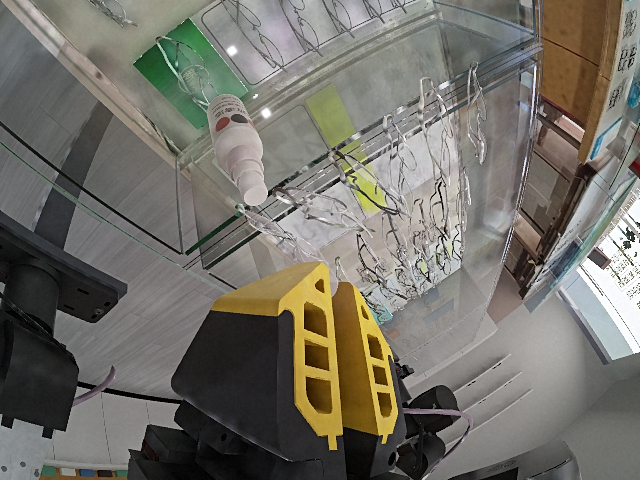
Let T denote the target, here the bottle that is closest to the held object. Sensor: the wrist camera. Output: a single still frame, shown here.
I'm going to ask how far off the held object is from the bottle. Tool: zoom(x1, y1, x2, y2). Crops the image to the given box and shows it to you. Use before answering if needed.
zoom(200, 160, 350, 310)
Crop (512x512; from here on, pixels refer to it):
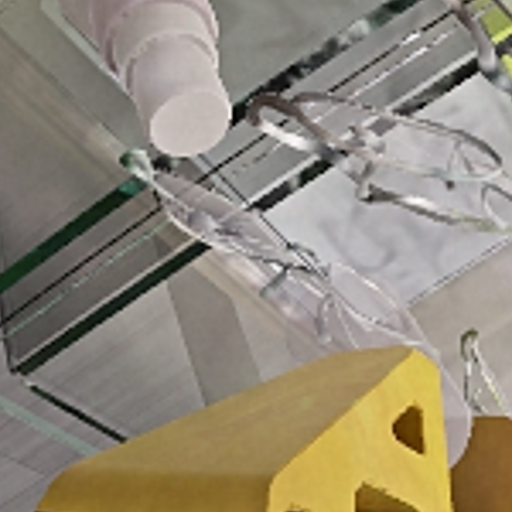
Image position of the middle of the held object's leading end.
(344, 323)
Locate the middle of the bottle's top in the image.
(190, 125)
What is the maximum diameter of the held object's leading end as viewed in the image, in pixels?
123 px
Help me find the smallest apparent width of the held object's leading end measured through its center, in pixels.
92 px
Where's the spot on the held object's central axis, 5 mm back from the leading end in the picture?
(356, 345)
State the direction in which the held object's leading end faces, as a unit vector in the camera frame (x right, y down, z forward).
[-0.37, -0.54, 0.75]
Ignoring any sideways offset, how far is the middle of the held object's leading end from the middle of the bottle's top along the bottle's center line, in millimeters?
29.6 mm
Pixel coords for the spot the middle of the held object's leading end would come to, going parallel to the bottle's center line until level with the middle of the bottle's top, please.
(278, 180)
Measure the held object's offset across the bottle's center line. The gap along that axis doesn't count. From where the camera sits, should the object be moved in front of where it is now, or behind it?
in front
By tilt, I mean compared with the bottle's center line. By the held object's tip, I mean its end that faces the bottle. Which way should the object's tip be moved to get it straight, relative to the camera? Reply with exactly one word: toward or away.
toward
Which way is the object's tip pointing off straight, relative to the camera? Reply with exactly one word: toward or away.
away
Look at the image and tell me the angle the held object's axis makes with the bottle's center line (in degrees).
13°
